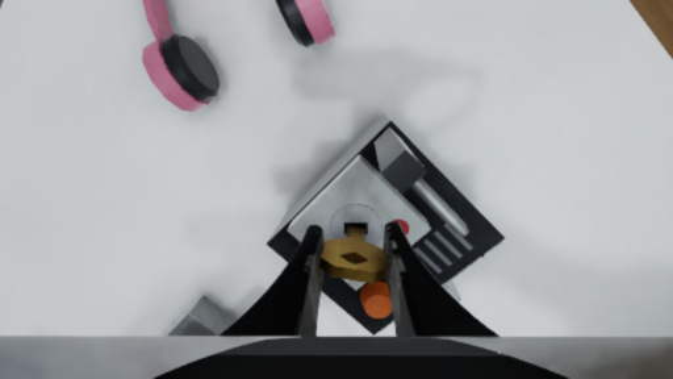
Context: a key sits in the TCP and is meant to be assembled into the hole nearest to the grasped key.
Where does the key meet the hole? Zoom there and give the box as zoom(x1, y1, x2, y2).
zoom(280, 170, 420, 310)
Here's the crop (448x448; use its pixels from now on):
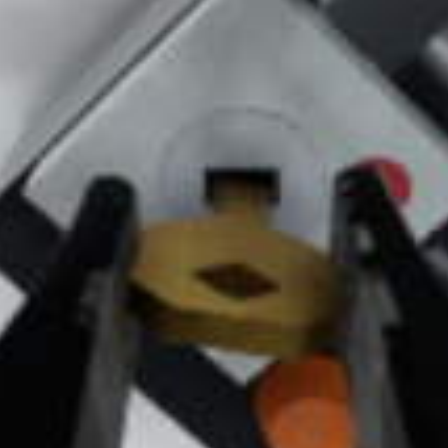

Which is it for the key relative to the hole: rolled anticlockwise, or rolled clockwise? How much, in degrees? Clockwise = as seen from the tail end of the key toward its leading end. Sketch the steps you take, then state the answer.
Across its leading end, its midline runs from (216, 184) to (266, 192)
Matched to the hole, that would run from (216, 188) to (267, 188)
So it's rolled about 10° clockwise
=> clockwise, 10 degrees

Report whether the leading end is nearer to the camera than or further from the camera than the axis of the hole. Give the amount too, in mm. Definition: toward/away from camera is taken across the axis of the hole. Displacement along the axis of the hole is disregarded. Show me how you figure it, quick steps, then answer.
Leading end at (241, 188), hole at (241, 187)
Gap along the axis ≈ 0.4 mm
Pushed straight in, it lands at (241, 187)
Its miss has a component of 0.0 px further from the camera
Scale that way ≈ 5.08 px/mm
Offset = 0.0 / 5.08 = 0.0 mm
=> 0.0 mm

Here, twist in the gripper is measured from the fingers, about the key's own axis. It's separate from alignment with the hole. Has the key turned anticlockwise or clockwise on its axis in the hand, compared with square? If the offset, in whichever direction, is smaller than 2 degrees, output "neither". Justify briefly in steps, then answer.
Across its leading end, its midline runs from (216, 184) to (266, 192)
Square in the fingers, that would run from (216, 188) to (267, 188)
So it's rolled about 10° clockwise
=> clockwise

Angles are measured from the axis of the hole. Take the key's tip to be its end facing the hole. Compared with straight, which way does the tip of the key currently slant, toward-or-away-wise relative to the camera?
Away from the camera

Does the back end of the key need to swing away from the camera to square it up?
Yes

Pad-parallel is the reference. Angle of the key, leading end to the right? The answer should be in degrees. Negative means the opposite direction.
2
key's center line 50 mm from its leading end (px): (232, 319)
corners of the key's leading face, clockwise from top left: (218, 176), (268, 184), (265, 200), (215, 192)
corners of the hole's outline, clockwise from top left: (207, 171), (275, 171), (275, 202), (208, 202)
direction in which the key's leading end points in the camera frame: [0.09, -0.21, 0.97]
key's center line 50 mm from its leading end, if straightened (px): (233, 357)
